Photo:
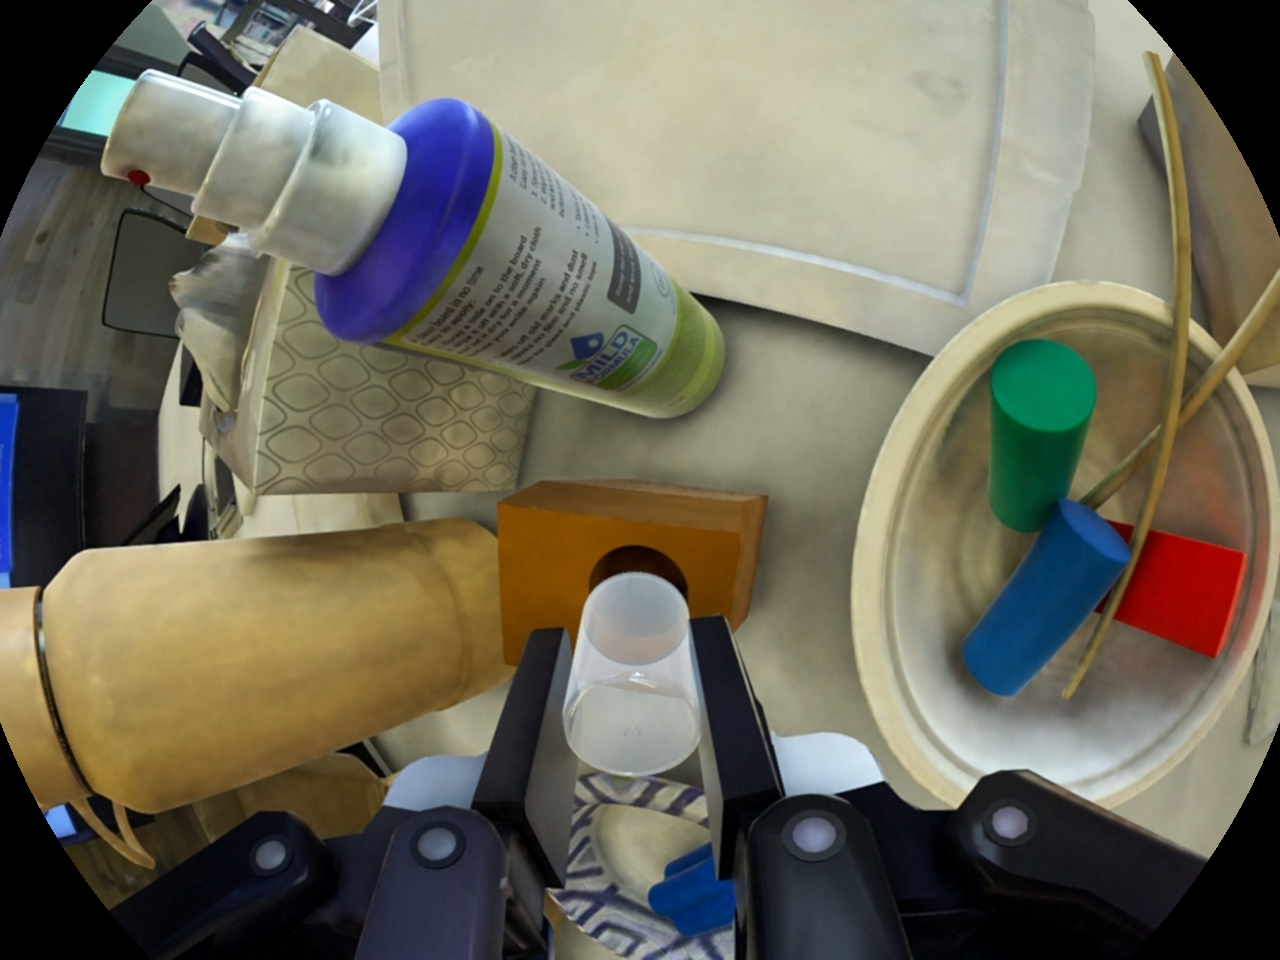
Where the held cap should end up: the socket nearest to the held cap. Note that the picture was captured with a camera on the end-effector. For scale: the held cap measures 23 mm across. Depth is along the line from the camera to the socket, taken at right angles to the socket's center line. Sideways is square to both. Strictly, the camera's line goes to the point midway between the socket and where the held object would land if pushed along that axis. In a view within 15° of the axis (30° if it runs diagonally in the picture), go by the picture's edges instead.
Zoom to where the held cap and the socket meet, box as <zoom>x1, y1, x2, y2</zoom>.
<zoom>400, 480, 740, 820</zoom>
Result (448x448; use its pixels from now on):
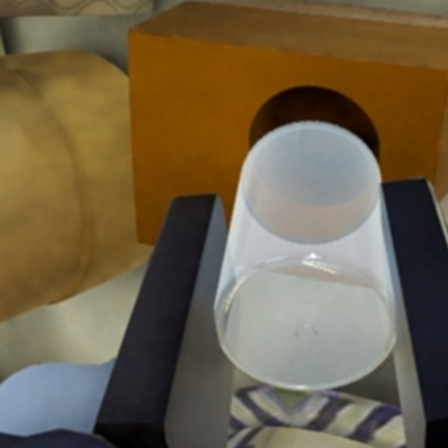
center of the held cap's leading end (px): (310, 185)
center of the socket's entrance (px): (313, 149)
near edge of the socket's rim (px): (339, 92)
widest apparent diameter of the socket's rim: 134 px
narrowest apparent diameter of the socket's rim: 118 px
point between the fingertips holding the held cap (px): (306, 254)
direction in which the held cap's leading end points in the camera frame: [0.01, -0.18, 0.98]
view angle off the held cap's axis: 28°
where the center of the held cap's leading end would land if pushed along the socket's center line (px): (325, 151)
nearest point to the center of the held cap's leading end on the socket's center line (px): (296, 182)
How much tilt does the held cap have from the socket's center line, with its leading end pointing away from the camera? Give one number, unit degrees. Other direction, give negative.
5
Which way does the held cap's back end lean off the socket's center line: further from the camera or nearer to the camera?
nearer
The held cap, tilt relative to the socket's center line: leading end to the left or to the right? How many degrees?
left, 10°
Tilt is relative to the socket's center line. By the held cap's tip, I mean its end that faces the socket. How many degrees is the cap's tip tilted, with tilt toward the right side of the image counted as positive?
-10°
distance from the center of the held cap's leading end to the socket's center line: 2.4 mm
